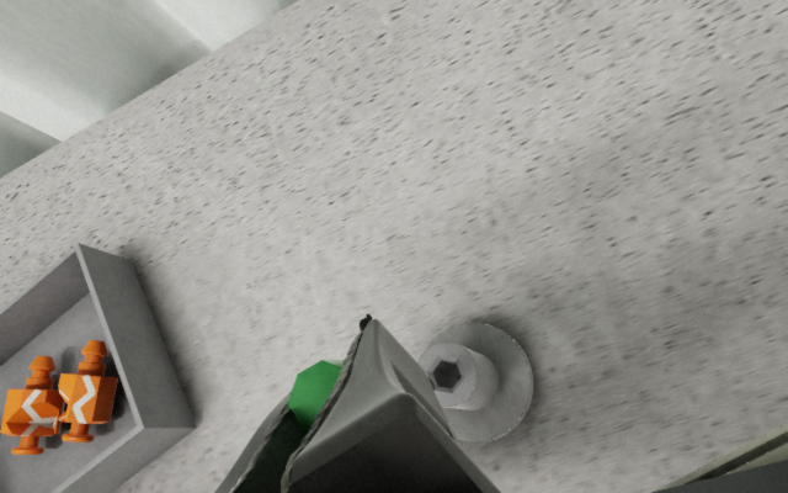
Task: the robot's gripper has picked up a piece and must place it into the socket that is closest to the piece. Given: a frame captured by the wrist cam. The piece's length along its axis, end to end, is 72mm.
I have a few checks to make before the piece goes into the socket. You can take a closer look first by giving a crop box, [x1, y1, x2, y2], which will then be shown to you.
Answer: [400, 330, 530, 460]
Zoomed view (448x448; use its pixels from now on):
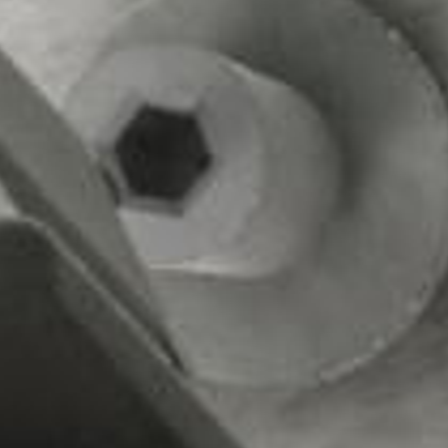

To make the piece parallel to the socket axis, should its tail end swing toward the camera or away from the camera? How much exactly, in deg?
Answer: Can't tell exactly from this view: somewhere between 13 degrees toward and 33 degrees away. I'd look again from closer, or from another side.

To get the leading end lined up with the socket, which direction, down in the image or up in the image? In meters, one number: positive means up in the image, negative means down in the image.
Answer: 0.0053

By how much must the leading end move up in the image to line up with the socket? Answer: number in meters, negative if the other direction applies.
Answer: 0.0053

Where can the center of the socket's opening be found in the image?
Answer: (157, 150)

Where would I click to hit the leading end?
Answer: (106, 197)

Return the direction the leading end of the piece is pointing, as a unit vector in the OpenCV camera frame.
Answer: [0.37, 0.17, 0.91]

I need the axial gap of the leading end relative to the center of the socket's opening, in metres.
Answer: 0.0144 m

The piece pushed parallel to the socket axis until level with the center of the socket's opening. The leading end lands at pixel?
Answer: (153, 206)
